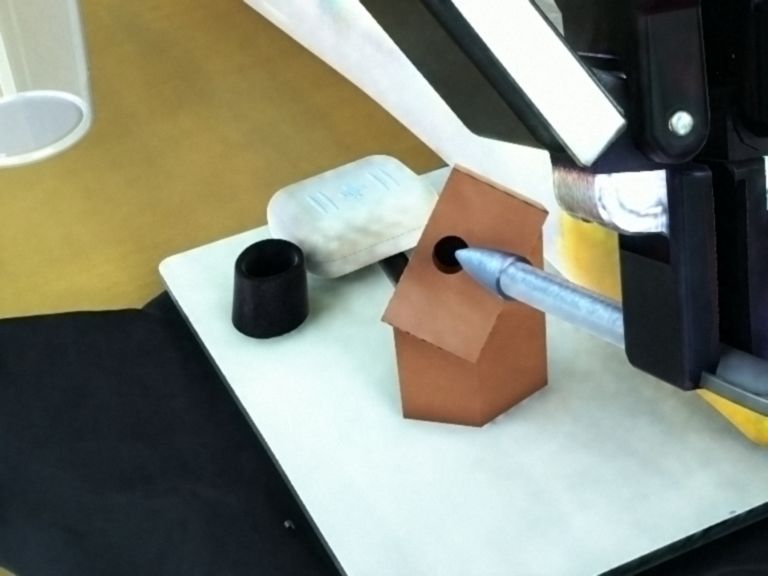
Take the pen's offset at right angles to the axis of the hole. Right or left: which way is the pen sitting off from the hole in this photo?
right
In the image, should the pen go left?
Yes
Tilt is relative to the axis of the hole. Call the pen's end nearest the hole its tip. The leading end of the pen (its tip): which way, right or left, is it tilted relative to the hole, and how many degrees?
Left, 25°
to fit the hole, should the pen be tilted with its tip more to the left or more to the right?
right
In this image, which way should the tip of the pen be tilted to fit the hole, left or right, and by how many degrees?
Right, 25 degrees
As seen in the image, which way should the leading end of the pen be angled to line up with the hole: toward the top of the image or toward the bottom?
bottom
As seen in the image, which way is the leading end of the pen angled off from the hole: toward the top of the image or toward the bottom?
top
